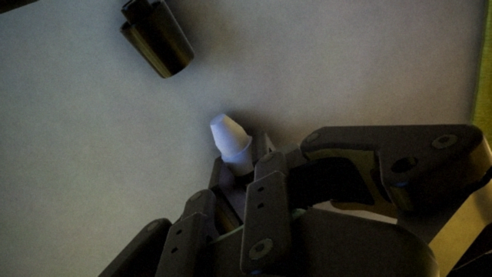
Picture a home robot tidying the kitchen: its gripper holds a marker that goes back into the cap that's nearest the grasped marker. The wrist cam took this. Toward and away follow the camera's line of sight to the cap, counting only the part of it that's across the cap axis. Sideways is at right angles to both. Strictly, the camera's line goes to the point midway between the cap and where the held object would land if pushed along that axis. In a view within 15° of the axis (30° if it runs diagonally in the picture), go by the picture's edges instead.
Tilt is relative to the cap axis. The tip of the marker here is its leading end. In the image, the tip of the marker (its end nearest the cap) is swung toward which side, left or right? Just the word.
right
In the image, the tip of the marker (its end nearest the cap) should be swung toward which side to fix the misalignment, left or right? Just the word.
left
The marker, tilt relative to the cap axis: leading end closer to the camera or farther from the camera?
farther
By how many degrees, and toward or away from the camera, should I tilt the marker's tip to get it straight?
6 degrees, toward the camera.
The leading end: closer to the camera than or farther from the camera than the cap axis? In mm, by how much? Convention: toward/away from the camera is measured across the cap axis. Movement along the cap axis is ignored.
3.2 mm farther
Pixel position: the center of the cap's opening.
(177, 65)
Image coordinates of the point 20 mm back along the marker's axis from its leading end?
(240, 152)
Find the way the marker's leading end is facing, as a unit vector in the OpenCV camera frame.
[-0.50, -0.75, -0.43]
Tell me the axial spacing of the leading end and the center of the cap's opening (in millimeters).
31.2
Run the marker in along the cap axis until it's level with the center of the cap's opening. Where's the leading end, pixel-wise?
(176, 63)
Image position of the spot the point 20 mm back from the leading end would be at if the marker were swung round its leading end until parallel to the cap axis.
(239, 149)
